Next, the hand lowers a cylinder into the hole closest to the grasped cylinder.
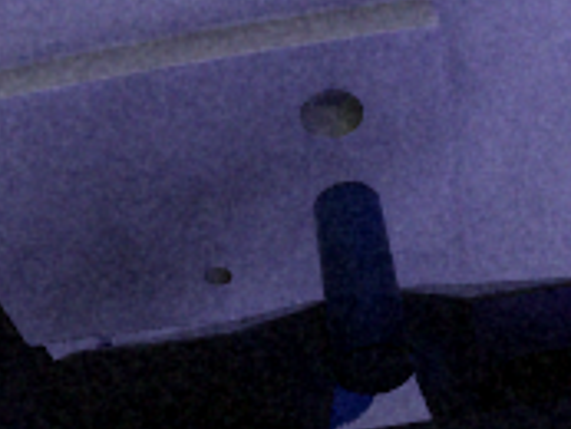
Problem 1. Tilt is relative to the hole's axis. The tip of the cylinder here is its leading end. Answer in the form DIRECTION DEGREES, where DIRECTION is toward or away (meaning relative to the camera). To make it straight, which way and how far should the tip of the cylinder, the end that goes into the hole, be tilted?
toward 5

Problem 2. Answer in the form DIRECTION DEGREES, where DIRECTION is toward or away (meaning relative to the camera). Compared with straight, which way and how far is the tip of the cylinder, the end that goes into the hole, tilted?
away 5

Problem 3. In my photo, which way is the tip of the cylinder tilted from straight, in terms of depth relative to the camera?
Away from the camera

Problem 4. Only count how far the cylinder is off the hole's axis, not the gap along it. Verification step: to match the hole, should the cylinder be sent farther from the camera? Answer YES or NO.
YES

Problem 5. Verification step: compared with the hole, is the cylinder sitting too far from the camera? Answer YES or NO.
NO

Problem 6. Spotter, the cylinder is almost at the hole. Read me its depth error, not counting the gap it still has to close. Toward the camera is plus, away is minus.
+2 mm
